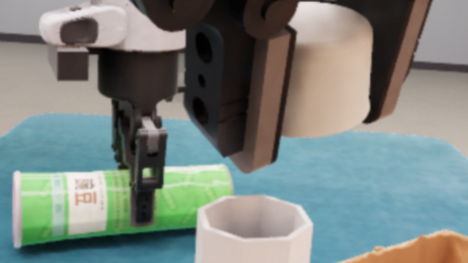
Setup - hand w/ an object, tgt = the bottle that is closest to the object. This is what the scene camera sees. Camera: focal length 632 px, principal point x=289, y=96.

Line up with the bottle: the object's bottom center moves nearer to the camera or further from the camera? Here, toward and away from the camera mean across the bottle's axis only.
Nearer
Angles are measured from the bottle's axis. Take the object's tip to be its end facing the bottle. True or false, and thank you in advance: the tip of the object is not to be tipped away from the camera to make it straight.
True
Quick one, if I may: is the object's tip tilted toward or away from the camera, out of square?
Away
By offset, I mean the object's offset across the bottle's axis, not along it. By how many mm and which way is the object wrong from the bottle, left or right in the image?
9.0 mm right
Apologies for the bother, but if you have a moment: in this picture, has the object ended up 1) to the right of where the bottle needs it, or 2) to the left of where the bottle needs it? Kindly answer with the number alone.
1
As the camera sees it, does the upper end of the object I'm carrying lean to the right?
No
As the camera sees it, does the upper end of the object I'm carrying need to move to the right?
Yes
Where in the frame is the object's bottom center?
x=302, y=104
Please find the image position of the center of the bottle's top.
x=254, y=215
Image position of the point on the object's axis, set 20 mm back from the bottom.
x=303, y=26
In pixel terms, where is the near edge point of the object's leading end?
x=303, y=138
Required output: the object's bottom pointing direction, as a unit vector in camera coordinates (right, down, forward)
[0.00, 0.89, 0.45]
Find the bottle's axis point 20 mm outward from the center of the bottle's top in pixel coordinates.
x=261, y=130
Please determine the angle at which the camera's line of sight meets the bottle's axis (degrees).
66°
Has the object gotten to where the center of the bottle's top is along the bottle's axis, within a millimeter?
No
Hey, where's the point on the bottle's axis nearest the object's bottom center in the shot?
x=262, y=117
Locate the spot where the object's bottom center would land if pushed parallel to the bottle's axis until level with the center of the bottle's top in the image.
x=294, y=194
